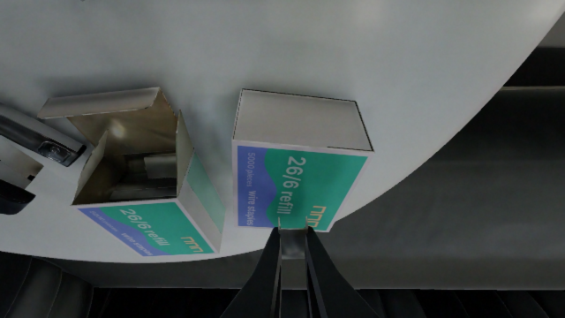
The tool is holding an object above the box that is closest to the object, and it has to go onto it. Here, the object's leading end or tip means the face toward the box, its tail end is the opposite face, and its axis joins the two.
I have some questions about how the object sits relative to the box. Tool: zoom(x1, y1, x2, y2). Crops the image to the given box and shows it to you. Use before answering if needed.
zoom(170, 20, 430, 280)
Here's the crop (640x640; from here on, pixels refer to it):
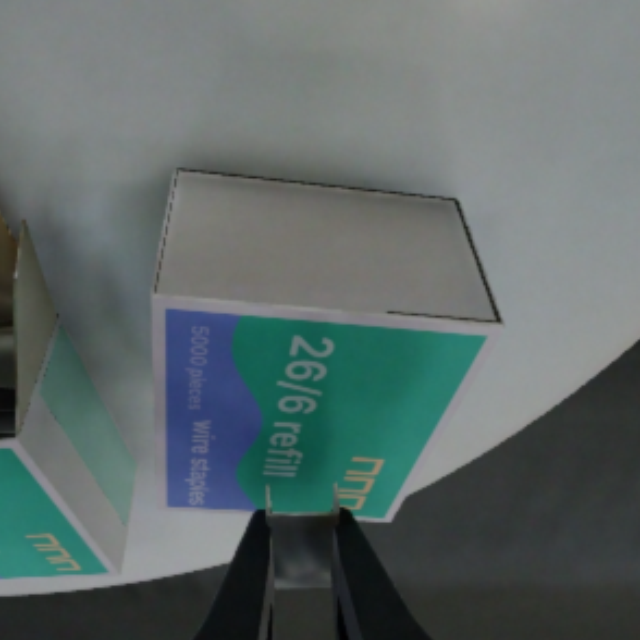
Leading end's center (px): (301, 525)
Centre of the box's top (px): (298, 436)
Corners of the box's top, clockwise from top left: (148, 294), (509, 326), (391, 523), (155, 511)
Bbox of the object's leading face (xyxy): [265, 482, 337, 560]
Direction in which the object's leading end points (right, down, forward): [-0.01, -0.72, 0.70]
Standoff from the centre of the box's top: 11 mm
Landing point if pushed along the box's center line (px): (299, 475)
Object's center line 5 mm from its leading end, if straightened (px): (302, 550)
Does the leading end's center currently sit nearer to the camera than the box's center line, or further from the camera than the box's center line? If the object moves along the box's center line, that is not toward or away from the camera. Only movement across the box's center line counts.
Further
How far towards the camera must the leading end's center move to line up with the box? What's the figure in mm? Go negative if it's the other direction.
14
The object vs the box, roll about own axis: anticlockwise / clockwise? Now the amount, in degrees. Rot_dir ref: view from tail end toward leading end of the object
9 degrees anticlockwise
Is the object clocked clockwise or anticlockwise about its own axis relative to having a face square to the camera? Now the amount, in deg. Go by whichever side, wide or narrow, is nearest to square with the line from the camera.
1 degree clockwise
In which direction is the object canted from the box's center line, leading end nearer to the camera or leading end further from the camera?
Further
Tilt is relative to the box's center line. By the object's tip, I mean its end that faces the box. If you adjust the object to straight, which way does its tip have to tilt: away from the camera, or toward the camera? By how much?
Toward the camera, 2 degrees
